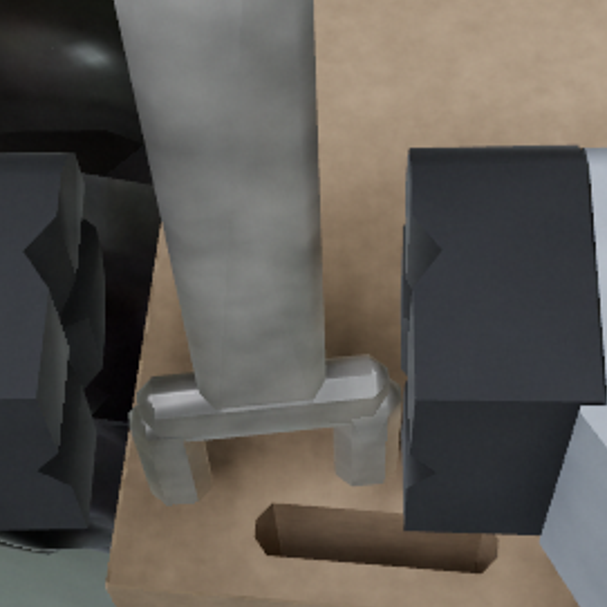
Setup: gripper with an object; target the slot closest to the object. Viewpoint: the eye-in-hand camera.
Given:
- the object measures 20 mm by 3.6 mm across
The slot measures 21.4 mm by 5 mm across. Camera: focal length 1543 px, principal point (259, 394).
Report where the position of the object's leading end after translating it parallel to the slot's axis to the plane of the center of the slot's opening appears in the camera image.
(281, 523)

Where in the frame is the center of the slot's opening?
(375, 537)

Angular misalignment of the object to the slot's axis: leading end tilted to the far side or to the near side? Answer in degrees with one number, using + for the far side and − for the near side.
-1

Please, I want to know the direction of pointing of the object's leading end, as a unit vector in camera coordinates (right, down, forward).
[0.05, 0.41, 0.91]

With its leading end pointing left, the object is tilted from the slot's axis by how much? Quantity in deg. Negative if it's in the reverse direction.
1

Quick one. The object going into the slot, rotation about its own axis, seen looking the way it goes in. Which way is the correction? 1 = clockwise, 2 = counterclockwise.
1

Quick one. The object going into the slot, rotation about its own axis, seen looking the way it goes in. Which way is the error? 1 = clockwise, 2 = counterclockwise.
2

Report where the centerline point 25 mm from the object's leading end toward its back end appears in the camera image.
(257, 345)

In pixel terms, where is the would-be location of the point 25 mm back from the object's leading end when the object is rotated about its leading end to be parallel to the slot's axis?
(252, 348)

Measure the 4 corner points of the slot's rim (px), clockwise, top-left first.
(258, 501), (499, 521), (496, 575), (252, 554)

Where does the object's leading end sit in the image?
(273, 479)

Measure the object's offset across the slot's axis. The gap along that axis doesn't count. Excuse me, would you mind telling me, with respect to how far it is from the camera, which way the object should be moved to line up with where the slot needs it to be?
Nearer the camera

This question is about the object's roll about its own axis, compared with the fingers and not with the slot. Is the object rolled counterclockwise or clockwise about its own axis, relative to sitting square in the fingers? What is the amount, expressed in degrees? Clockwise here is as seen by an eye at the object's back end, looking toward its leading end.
7° counterclockwise
